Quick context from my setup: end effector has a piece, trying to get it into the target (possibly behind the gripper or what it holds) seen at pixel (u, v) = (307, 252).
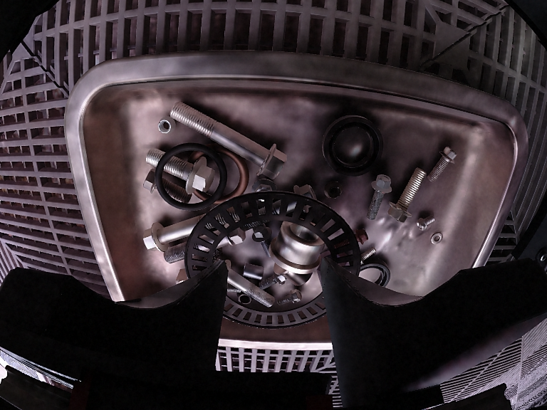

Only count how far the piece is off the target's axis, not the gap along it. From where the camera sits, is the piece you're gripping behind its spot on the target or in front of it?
Behind

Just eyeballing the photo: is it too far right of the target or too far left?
It's too far left.
